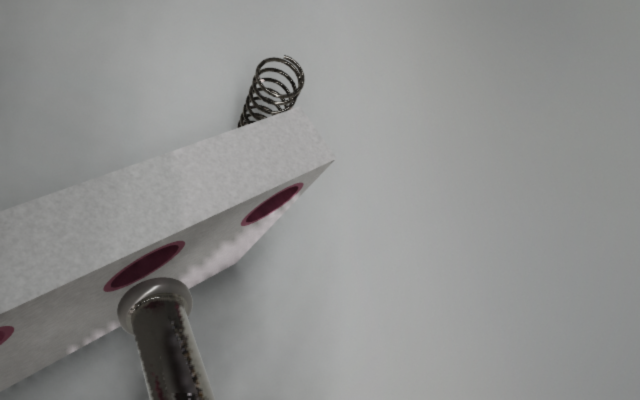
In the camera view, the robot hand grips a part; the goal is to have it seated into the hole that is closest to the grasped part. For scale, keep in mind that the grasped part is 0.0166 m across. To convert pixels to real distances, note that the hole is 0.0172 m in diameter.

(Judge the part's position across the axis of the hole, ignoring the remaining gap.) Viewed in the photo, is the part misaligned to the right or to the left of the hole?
Left
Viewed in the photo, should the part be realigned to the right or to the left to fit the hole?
Right
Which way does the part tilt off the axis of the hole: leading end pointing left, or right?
Right
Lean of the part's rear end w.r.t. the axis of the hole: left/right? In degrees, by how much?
Left, 10 degrees
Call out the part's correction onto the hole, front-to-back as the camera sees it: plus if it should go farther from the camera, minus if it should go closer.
-1.7 mm
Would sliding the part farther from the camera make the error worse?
Yes
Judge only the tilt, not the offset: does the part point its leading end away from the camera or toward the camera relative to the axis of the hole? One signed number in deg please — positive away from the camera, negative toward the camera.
35
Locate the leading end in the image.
(154, 302)
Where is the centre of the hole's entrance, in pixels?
(145, 266)
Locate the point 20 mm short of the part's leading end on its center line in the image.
(174, 371)
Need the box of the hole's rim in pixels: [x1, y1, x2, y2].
[110, 245, 178, 287]
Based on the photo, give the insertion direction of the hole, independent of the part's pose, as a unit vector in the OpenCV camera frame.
[-0.56, -0.81, 0.15]
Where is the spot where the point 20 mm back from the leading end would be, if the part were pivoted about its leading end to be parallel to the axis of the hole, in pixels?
(200, 377)
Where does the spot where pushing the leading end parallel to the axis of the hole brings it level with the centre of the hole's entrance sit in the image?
(136, 273)
